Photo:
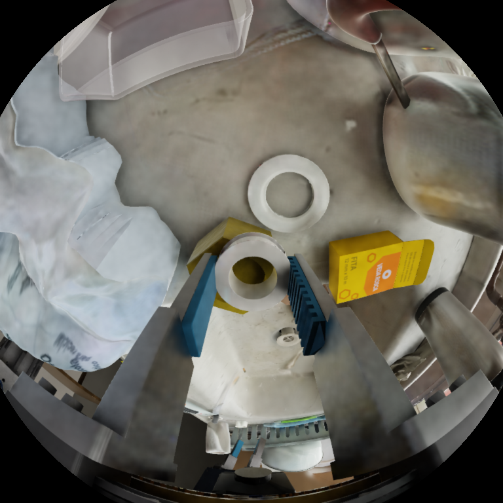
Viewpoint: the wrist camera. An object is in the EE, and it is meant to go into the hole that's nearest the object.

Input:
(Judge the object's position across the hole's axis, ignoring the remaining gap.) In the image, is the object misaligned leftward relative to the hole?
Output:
No

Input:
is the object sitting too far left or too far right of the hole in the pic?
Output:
too far right

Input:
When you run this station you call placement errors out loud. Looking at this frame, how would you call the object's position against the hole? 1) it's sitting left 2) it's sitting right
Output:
2

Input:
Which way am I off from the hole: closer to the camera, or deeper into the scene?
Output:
Closer to the camera.

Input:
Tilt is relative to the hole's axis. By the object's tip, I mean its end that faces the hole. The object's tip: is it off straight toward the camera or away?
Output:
Away, by 11°.
